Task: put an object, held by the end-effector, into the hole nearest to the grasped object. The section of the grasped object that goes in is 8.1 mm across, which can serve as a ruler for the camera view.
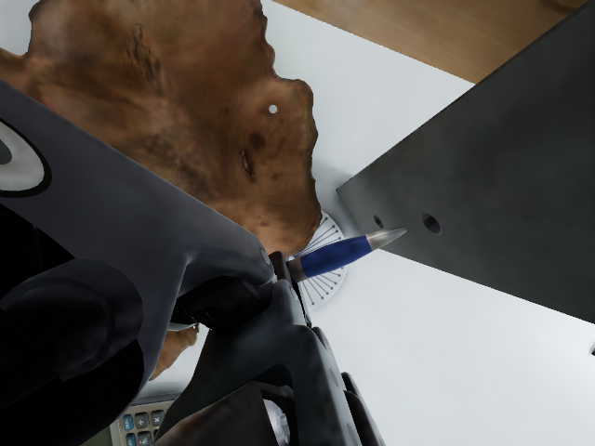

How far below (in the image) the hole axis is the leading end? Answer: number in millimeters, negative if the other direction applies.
-3.1

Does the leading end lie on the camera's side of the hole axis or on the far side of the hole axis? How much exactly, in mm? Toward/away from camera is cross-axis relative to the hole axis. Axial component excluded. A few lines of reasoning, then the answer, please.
Leading end at (405, 228), hole at (430, 223)
Gap along the axis ≈ 9.3 mm
Pushed straight in, it lands at (425, 217)
Its miss has a component of 0.3 px away from the camera
Scale that way ≈ 1.26 px/mm
Offset = 0.3 / 1.26 = 0.2 mm
=> far side, 0.2 mm

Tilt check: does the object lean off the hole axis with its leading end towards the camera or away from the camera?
towards

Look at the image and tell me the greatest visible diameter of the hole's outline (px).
25 px

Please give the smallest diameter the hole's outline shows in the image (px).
12 px

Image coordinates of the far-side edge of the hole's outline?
(425, 226)

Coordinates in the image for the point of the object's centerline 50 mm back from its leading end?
(296, 270)

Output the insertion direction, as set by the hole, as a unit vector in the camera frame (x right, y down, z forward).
[0.87, -0.50, 0.00]

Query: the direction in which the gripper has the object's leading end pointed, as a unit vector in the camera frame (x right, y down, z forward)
[0.87, -0.40, -0.29]

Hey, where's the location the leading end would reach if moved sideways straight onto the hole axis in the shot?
(410, 235)
